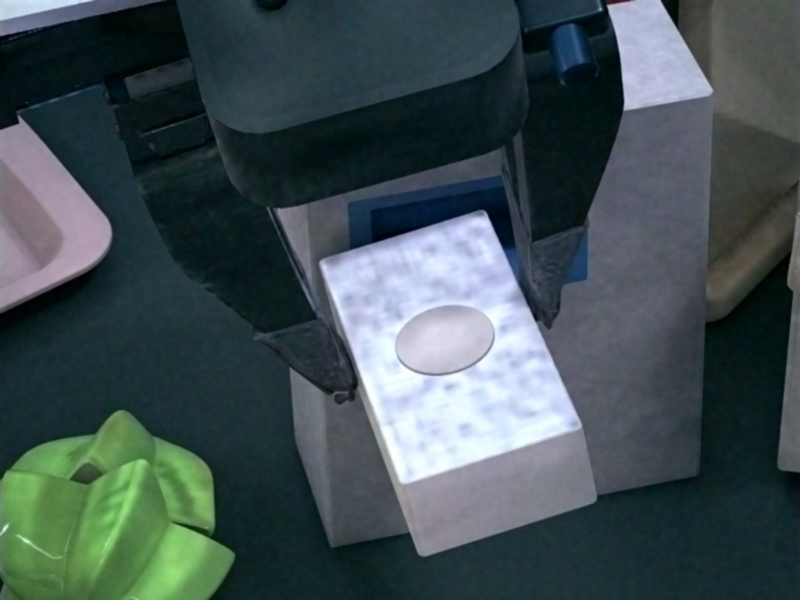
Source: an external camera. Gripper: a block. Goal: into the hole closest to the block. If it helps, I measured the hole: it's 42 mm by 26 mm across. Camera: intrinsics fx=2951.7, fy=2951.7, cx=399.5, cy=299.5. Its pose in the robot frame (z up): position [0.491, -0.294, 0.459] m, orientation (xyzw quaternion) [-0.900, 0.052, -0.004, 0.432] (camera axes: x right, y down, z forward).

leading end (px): (410, 270)
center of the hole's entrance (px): (470, 242)
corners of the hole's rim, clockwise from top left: (370, 209), (566, 175), (566, 273), (375, 308)
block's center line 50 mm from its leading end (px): (471, 422)
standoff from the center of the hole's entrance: 5.4 mm

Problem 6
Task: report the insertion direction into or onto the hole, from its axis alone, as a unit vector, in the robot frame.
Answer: [-0.14, 0.99, 0.00]

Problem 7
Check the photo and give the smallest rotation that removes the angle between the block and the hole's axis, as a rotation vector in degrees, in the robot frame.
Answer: [0, 0, 0]

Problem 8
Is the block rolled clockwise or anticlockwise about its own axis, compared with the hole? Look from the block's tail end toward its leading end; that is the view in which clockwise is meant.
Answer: anticlockwise

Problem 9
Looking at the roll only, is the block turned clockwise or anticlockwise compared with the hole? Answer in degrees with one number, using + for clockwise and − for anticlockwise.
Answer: -9

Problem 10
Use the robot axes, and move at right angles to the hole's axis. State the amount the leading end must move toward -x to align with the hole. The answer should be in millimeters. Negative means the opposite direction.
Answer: -14.2

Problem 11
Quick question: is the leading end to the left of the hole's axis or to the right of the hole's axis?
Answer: left

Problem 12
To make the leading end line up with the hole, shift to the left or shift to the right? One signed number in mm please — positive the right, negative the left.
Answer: 13.8

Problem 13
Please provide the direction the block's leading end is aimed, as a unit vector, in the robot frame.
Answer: [-0.14, 0.99, 0.00]

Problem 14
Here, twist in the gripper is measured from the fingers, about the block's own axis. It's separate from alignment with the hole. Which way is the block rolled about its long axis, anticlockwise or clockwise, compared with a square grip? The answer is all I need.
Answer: clockwise
